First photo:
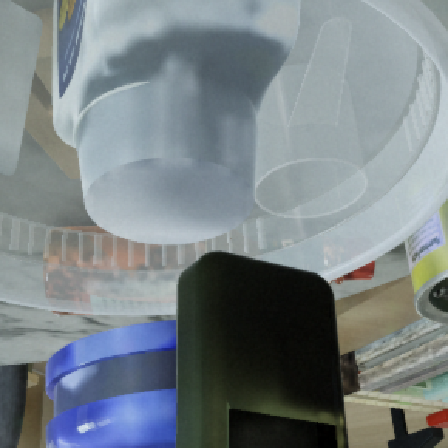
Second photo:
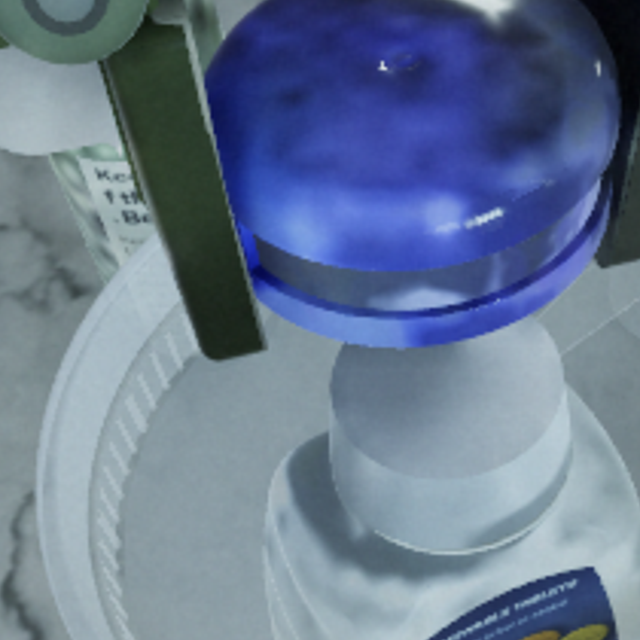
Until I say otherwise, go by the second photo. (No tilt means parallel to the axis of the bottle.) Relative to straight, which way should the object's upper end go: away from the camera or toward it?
Its upper end should go toward the camera.
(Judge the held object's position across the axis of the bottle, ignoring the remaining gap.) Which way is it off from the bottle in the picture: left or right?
Left
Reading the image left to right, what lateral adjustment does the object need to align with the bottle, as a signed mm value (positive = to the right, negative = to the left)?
+2.3 mm
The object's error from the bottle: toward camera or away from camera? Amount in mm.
Toward camera, 1.5 mm.
